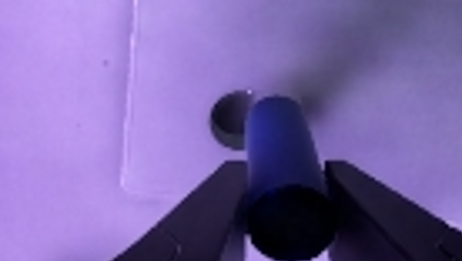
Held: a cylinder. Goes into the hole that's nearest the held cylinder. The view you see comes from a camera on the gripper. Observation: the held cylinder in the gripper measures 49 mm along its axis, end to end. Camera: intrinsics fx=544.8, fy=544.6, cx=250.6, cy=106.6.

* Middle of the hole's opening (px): x=240, y=121
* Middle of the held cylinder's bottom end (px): x=276, y=123
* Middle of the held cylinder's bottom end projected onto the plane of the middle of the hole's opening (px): x=272, y=114
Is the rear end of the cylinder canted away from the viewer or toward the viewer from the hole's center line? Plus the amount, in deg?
Away, 4°
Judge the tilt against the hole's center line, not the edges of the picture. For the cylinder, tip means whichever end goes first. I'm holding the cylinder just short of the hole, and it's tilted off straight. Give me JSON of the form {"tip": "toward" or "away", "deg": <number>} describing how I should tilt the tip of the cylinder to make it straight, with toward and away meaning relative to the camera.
{"tip": "away", "deg": 4}
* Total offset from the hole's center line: 9 mm
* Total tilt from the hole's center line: 6°
